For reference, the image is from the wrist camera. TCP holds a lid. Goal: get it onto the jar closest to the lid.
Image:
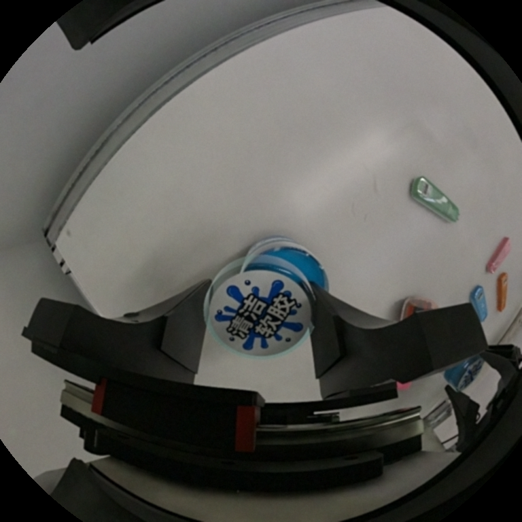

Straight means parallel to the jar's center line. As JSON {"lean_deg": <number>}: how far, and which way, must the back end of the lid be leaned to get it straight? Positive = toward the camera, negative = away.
{"lean_deg": 5}
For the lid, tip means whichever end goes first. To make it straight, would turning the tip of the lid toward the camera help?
No
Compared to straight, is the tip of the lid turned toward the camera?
Yes
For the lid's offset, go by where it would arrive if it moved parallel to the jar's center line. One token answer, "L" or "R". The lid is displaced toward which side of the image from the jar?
L
